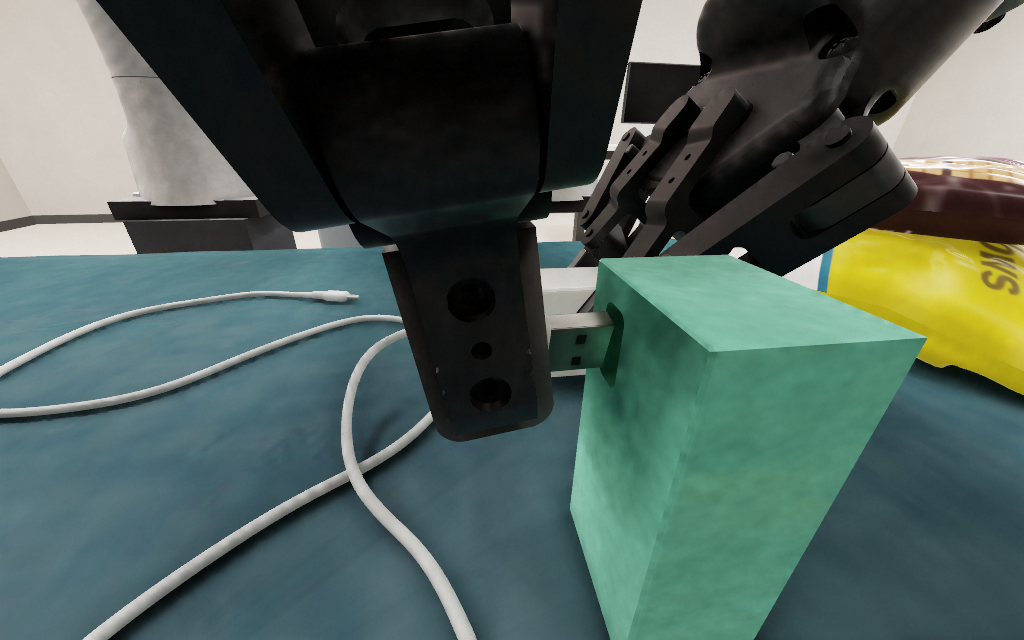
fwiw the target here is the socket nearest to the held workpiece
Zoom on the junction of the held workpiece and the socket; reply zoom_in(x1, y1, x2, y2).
zoom_in(510, 260, 690, 440)
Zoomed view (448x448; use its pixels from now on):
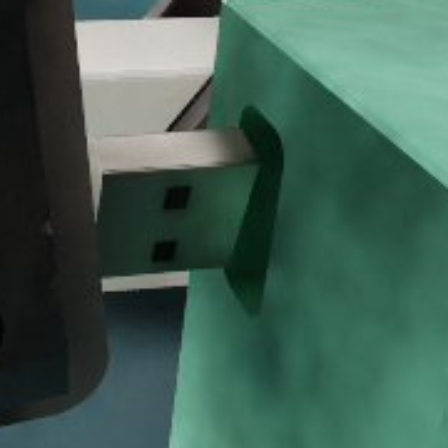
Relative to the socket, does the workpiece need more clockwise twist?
No.
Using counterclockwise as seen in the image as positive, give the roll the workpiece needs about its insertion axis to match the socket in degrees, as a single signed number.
15
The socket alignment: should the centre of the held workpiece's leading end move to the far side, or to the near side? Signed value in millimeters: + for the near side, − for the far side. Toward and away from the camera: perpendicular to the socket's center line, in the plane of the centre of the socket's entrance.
+3
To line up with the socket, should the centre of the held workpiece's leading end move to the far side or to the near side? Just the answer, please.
Near side
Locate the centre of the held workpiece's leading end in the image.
(233,199)
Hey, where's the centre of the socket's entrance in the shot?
(250,212)
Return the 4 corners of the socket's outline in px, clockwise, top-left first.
(243,95), (287,141), (257,330), (219,270)
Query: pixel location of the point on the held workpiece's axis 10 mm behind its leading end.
(113,208)
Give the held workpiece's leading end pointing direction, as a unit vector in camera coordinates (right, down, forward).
[0.99, -0.07, 0.14]
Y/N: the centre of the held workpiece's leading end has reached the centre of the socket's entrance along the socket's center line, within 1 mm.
Yes
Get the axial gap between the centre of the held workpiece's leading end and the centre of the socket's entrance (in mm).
0 mm
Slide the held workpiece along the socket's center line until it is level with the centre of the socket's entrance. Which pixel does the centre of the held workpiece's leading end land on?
(236,199)
